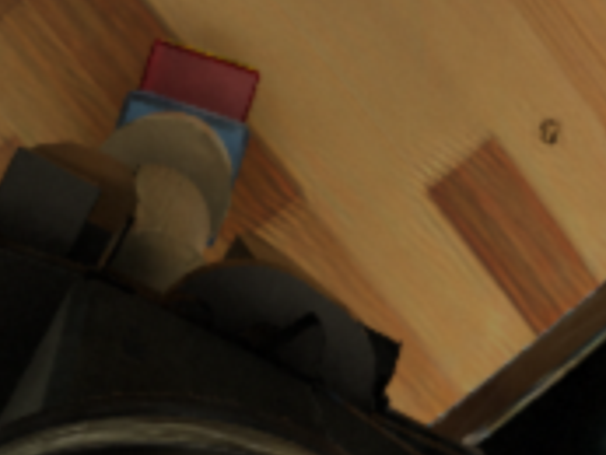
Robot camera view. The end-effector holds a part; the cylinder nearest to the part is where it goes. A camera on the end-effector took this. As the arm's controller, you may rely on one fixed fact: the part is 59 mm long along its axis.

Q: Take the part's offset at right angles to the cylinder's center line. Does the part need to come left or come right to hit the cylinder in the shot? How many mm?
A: Right, 1.9 mm
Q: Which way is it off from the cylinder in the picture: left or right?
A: Left
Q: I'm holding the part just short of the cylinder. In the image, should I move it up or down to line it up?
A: up
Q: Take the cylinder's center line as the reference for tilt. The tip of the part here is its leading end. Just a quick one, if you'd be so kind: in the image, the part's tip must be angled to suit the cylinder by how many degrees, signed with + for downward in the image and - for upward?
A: +4°
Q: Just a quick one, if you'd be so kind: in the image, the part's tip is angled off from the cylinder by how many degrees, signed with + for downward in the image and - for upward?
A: -4°
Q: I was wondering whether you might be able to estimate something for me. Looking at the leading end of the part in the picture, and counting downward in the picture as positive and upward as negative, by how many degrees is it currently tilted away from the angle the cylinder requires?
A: -4°
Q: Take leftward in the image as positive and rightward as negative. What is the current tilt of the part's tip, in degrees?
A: 5°
